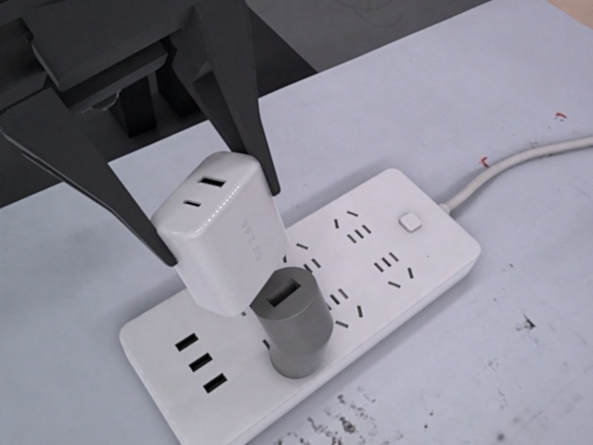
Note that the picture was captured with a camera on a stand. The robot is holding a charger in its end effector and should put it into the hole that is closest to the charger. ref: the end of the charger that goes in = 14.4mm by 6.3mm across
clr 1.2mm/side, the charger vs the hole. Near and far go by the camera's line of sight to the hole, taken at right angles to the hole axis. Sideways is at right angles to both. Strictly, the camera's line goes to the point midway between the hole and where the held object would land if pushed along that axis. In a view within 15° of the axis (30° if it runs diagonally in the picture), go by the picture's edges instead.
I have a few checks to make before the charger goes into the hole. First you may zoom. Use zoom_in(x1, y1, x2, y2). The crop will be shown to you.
zoom_in(190, 160, 340, 310)
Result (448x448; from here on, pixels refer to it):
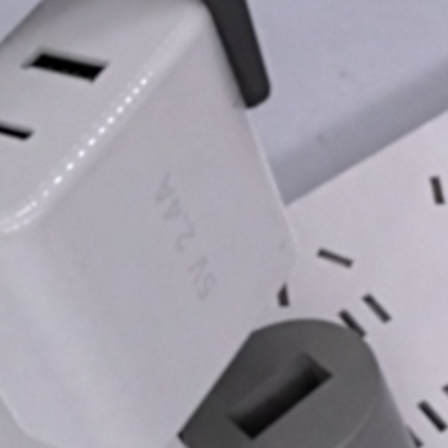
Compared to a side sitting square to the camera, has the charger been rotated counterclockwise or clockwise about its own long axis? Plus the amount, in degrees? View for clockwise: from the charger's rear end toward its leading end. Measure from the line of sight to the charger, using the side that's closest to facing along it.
Counterclockwise, 36°
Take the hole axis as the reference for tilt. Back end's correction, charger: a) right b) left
b
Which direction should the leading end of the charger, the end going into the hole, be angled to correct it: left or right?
right
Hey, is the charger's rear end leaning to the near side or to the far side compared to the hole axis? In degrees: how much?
Near side, 4°
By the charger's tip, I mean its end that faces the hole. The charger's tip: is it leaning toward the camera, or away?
away
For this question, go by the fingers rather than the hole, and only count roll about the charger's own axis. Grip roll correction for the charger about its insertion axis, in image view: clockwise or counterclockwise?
clockwise
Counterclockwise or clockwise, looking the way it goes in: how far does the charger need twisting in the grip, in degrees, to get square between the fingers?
clockwise, 22 degrees
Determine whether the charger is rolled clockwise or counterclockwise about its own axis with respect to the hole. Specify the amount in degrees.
Counterclockwise, 21°
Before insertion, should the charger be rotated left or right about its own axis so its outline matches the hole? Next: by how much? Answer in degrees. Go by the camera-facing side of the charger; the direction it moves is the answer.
Left, 21°
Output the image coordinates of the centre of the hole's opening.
(278, 395)
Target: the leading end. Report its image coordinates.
(193, 397)
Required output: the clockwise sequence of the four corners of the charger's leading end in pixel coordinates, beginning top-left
(205, 358), (231, 367), (182, 437), (155, 427)
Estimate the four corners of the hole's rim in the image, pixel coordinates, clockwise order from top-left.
(223, 414), (303, 350), (334, 375), (252, 441)
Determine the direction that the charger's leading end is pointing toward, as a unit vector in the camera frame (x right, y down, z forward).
[0.25, 0.69, 0.68]
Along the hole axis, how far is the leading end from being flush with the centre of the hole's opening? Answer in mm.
4.6 mm
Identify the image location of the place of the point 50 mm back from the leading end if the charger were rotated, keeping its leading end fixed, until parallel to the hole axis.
(65, 167)
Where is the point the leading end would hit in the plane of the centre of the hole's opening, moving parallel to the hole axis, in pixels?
(204, 415)
